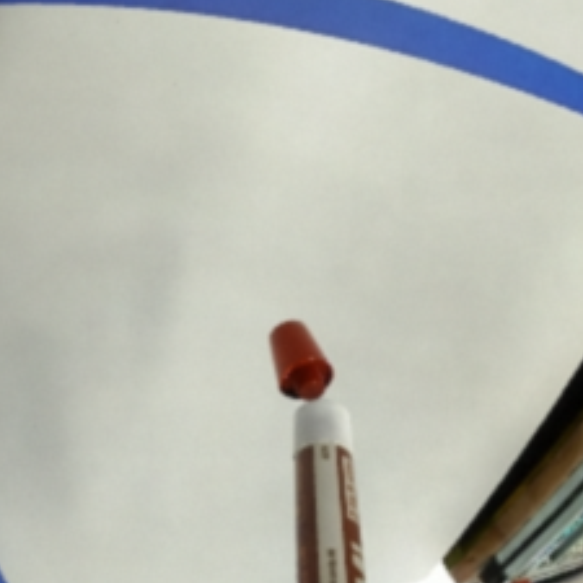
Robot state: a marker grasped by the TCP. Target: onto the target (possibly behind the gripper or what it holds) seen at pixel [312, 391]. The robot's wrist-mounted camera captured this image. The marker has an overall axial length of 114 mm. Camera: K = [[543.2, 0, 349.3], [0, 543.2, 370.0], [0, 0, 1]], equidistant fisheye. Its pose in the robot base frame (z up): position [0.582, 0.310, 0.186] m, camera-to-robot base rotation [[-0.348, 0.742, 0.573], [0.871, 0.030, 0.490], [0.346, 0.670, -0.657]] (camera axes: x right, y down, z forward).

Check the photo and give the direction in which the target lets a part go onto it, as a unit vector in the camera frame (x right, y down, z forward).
[-0.35, -0.67, 0.66]
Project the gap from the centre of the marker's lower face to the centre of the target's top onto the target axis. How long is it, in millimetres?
9 mm
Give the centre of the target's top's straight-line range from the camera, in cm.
17.4 cm
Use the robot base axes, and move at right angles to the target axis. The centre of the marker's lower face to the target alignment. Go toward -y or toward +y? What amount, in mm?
1 mm -y
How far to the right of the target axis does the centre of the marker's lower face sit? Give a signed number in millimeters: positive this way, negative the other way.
-1
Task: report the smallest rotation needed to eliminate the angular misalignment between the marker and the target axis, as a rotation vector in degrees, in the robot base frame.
[-16, -3, 0]
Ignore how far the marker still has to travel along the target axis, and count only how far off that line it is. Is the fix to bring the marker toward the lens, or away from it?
Toward the lens, 3 mm.
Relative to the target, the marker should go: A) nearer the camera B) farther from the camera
A
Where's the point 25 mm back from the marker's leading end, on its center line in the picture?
(324, 483)
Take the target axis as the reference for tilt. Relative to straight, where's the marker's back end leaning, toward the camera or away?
It's leaning toward the camera.
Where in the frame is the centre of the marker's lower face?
(321, 418)
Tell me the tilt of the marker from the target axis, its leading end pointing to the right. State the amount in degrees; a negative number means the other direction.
15
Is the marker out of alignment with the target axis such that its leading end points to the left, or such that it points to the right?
right
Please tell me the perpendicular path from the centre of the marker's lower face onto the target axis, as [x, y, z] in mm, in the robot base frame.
[-3.0, -0.9, 0.0]
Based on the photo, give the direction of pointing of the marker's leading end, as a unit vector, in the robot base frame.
[-0.05, 0.28, -0.96]
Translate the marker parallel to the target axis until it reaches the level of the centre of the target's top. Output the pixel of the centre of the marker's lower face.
(312, 398)
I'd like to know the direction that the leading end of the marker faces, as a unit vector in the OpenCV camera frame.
[-0.08, -0.67, 0.74]
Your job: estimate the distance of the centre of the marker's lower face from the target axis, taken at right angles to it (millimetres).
3
